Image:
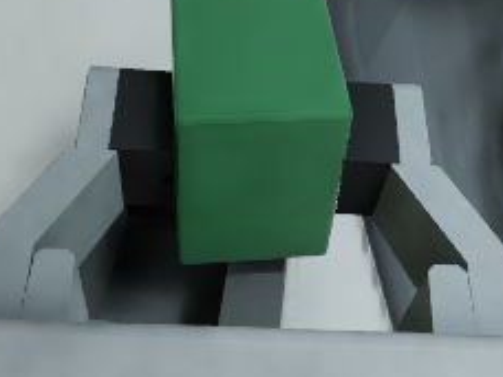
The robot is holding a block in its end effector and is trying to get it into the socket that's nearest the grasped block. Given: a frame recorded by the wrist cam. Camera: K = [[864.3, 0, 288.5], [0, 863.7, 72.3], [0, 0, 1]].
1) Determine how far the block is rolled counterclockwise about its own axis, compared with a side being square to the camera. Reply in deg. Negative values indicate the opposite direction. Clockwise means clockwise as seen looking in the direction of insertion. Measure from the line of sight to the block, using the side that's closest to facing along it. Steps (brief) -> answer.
Across its leading end, its midline runs from (175, 180) to (312, 173)
Square to the camera, that would run from (175, 173) to (313, 181)
So it's rolled about 8° counterclockwise
So: 8
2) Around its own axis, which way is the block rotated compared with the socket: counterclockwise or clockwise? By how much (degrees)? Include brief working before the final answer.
Across its leading end, its midline runs from (175, 180) to (312, 173)
Matched to the socket, that would run from (176, 169) to (313, 185)
So it's rolled about 12° counterclockwise
So: 12° counterclockwise
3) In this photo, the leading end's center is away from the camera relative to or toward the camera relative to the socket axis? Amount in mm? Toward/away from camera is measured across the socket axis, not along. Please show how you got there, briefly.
Leading end at (245, 177), socket at (162, 233)
Gap along the axis ≈ 13.7 mm
Pushed straight in, it lands at (246, 220)
Its miss has a component of 4.3 px away from the camera
Scale that way ≈ 4.13 px/mm
Offset = 4.3 / 4.13 = 1.0 mm
So: 1.0 mm away
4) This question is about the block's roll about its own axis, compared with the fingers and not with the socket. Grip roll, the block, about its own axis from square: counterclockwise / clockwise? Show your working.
Across its leading end, its midline runs from (175, 180) to (312, 173)
Square in the fingers, that would run from (175, 175) to (313, 179)
So it's rolled about 6° counterclockwise
So: counterclockwise
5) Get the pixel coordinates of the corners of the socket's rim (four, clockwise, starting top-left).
(116, 151), (245, 162), (217, 331), (64, 316)
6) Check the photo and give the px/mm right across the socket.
5.1
